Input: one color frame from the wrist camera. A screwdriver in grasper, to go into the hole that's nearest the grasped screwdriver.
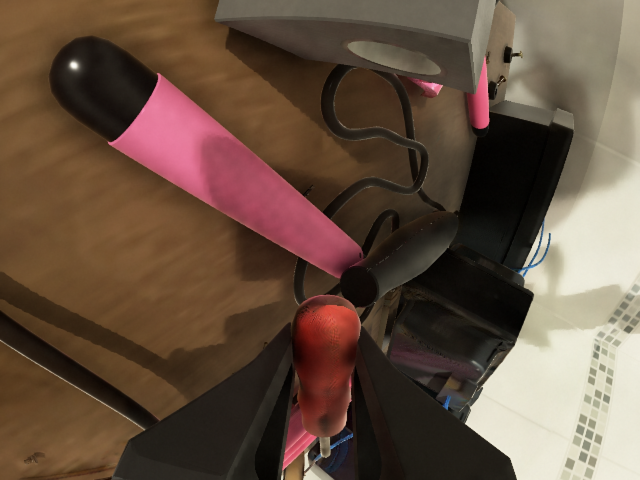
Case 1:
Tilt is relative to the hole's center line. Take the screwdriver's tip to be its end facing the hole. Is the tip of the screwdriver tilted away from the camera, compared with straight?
No
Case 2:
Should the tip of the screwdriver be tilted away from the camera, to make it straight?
Yes
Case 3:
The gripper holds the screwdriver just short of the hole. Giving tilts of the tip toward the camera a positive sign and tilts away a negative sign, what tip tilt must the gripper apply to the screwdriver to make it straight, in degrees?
-5°
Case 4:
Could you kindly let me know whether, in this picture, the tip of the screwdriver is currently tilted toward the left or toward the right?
The tip is tilted toward the left.
